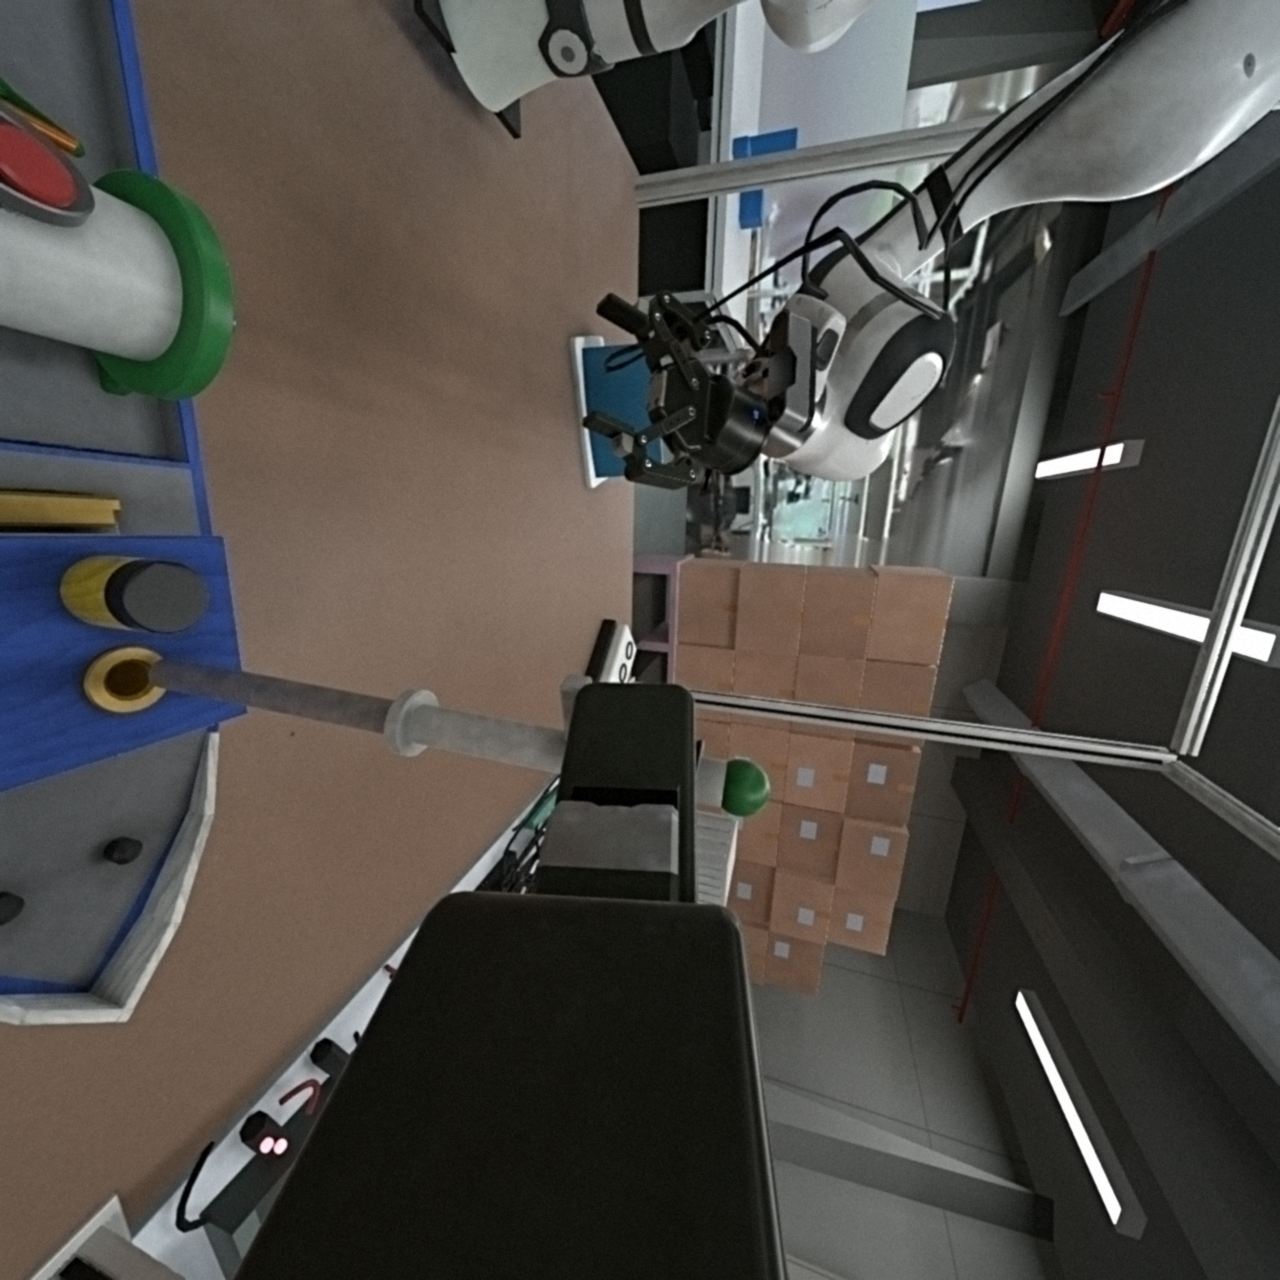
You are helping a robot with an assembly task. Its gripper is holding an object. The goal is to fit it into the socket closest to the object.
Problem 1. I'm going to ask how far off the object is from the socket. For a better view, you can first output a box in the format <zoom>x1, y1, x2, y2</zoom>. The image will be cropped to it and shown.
<zoom>60, 530, 270, 740</zoom>
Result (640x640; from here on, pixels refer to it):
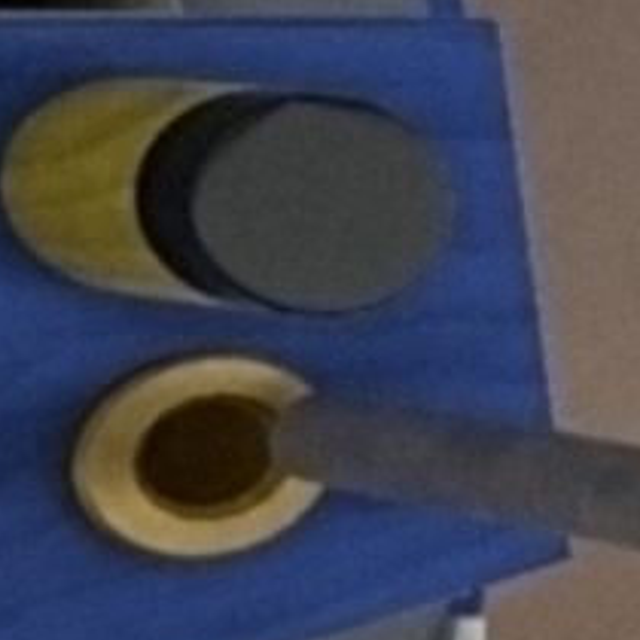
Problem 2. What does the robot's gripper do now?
Swing the object's rear end 5 deg to the near side, pivoting on its leading end. Shift the object 3.3 mm toward the bottom of the picture and 4.1 mm to the near side. Then slide it straight in.
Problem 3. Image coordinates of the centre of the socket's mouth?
[217, 457]
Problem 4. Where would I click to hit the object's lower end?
[308, 431]
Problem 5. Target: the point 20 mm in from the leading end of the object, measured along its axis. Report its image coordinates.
[497, 469]
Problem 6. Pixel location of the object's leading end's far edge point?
[354, 439]
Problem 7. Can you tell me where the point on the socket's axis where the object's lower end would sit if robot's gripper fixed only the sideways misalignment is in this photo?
[236, 460]
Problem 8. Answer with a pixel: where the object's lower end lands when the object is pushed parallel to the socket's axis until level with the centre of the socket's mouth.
[289, 428]
